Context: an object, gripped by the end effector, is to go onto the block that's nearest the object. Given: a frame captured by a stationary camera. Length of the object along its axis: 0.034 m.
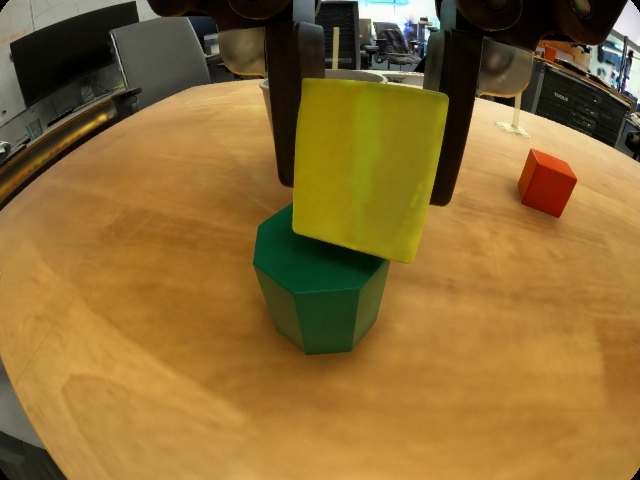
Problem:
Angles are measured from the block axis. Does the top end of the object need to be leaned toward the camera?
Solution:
Yes

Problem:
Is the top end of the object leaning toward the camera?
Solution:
No

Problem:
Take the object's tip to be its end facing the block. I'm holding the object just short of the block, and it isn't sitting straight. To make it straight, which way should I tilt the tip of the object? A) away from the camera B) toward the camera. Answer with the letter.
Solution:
A

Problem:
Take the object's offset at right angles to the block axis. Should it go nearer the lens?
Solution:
No

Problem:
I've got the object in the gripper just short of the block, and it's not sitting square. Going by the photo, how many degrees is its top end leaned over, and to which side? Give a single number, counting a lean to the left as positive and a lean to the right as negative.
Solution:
-5°

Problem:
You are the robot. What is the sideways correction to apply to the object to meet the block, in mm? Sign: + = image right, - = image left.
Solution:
-9.5 mm

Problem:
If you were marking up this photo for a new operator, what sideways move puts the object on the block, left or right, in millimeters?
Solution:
Left, 9.5 mm
